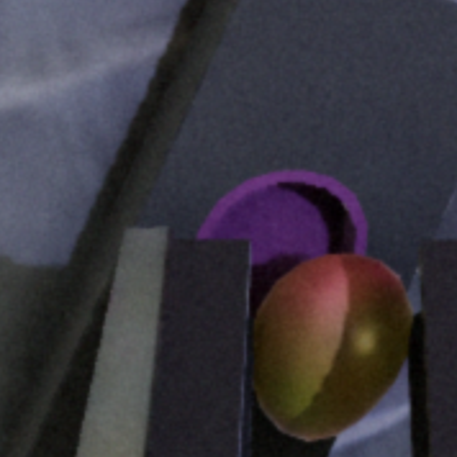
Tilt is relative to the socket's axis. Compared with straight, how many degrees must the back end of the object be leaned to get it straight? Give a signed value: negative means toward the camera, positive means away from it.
+4°

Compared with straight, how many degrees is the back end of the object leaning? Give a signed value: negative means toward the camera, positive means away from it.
-4°

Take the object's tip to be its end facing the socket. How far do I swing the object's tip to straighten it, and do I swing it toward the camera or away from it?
4°, toward the camera

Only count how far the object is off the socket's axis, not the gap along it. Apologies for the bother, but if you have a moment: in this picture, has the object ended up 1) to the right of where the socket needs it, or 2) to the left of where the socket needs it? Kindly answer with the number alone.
1

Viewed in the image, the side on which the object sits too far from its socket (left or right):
Right
